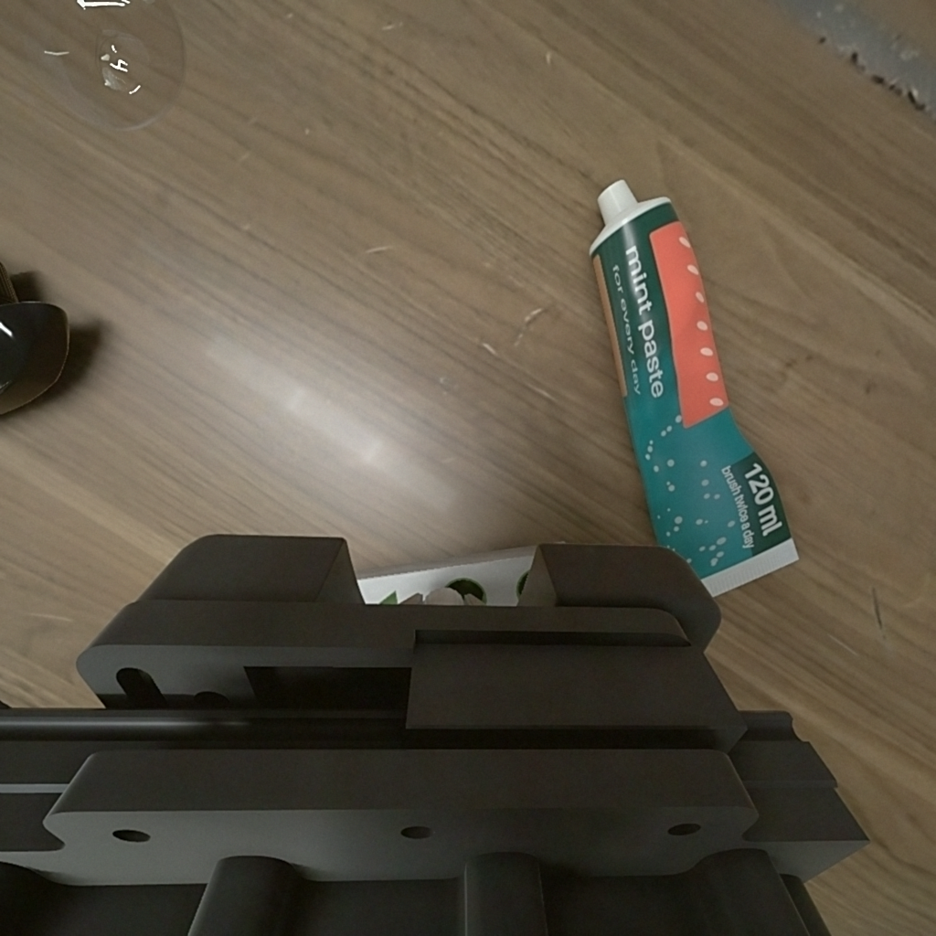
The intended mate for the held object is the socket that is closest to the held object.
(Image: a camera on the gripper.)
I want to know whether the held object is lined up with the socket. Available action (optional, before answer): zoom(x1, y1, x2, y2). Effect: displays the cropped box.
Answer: zoom(360, 510, 510, 660)
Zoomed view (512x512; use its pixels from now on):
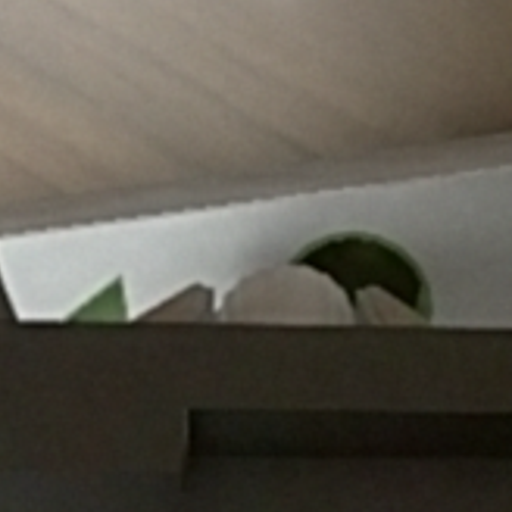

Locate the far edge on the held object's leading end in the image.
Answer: [279, 403]

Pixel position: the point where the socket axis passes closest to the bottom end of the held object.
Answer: [351, 345]

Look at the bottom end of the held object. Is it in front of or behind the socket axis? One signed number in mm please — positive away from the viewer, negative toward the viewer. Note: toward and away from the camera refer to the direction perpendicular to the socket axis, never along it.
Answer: -1

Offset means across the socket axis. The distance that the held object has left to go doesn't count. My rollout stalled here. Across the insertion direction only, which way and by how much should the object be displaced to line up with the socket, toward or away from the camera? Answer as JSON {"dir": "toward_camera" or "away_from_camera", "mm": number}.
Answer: {"dir": "away_from_camera", "mm": 1}

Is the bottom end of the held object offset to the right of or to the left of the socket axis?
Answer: Left

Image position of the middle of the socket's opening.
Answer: [352, 308]

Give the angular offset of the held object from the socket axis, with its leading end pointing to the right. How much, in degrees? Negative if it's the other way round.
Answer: -5

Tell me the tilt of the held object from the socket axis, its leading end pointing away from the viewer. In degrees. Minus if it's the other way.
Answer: -1

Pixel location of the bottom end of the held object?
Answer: [283, 334]

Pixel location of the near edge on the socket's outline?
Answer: [357, 237]

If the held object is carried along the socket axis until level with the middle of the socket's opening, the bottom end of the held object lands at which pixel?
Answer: [288, 297]
